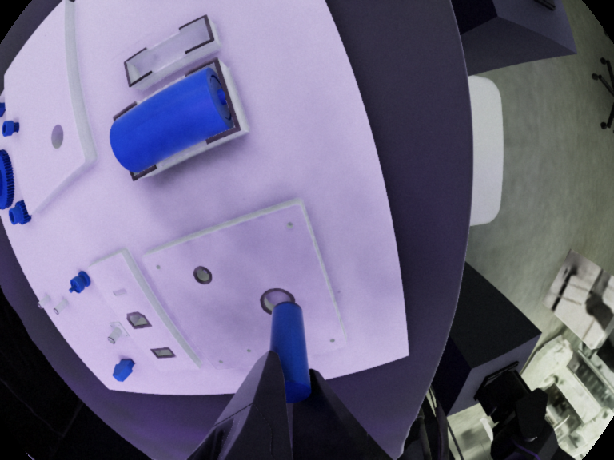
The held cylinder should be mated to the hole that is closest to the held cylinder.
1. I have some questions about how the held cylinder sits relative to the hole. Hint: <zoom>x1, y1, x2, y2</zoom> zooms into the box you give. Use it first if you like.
<zoom>150, 220, 390, 460</zoom>
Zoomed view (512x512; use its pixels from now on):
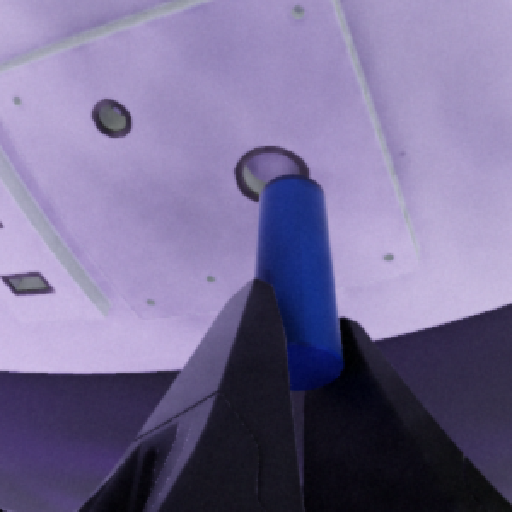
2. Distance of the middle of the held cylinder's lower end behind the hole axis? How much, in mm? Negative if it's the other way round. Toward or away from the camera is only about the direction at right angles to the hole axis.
-11.1
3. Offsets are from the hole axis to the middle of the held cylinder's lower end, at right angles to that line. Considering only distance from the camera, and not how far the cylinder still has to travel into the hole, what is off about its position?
It is too close to the camera
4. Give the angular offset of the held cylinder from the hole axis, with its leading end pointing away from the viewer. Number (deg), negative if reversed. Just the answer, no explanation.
1
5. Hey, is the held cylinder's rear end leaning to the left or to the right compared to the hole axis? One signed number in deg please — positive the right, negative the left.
2
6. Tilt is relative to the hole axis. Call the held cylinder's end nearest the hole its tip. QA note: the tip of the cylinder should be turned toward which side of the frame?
Right
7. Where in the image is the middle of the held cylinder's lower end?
(292, 199)
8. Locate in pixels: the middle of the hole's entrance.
(272, 176)
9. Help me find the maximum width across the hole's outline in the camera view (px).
59
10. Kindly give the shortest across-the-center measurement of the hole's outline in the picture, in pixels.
45
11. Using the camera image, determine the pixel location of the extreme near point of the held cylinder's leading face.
(295, 172)
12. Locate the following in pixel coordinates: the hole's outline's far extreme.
(270, 199)
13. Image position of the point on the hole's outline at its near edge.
(273, 152)
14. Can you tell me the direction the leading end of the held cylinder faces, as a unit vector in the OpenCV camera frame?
[-0.08, -0.33, 0.94]
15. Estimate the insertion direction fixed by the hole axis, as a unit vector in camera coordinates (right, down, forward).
[-0.03, -0.35, 0.94]
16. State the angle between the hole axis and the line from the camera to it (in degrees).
38
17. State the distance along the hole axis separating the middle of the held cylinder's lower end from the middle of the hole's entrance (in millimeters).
22.8
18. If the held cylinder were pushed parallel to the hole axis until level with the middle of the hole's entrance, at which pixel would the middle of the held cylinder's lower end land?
(295, 147)
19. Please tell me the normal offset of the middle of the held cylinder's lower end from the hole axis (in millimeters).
12.6
